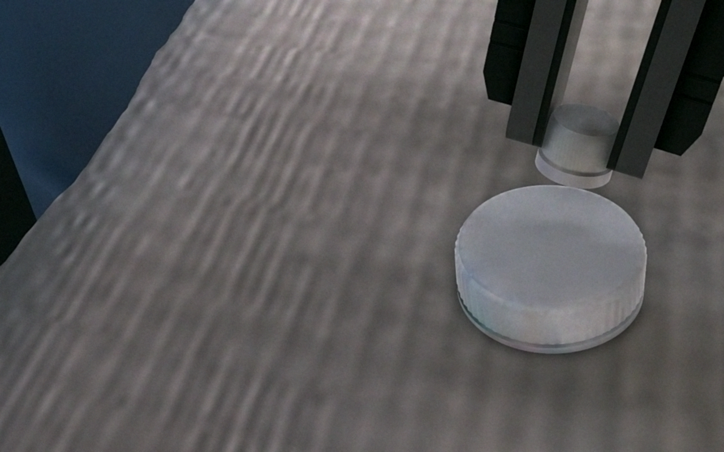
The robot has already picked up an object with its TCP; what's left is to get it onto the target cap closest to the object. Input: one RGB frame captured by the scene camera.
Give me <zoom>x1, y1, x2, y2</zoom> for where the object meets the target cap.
<zoom>324, 0, 724, 400</zoom>
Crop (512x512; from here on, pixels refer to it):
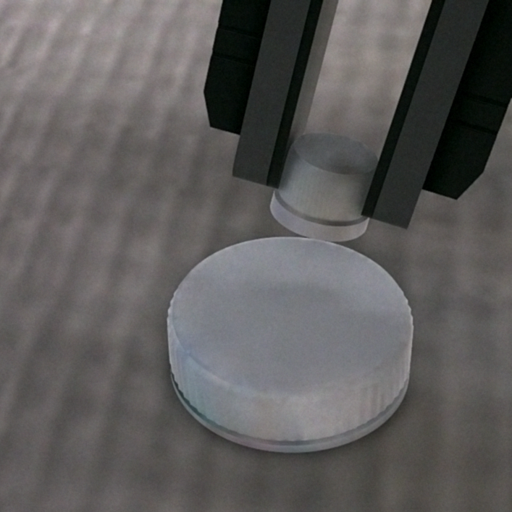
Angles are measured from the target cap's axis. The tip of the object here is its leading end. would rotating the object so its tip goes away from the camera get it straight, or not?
yes
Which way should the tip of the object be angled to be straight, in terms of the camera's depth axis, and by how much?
Away from the camera, 8°
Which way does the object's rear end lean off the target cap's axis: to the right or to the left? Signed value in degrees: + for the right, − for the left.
11
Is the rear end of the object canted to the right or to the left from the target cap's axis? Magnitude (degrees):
right, 11 deg
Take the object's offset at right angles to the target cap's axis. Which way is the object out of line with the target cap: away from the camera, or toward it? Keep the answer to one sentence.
It is out of line toward the camera.
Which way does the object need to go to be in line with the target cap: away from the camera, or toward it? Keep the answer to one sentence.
It needs to go away from the camera.
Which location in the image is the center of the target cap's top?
(288, 308)
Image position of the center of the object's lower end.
(318, 215)
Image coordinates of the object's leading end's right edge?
(366, 224)
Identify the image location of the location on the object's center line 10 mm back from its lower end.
(334, 155)
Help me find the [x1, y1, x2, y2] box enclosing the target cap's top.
[171, 234, 410, 393]
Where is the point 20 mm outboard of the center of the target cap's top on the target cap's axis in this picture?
(291, 208)
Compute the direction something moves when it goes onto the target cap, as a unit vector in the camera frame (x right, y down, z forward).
[0.09, 0.75, 0.66]
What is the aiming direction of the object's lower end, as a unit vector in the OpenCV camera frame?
[-0.12, 0.81, 0.57]
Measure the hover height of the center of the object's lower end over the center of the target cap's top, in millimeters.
21.0 mm
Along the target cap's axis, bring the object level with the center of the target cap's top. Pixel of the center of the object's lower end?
(313, 321)
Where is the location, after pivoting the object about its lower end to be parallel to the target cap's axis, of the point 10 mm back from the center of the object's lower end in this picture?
(320, 159)
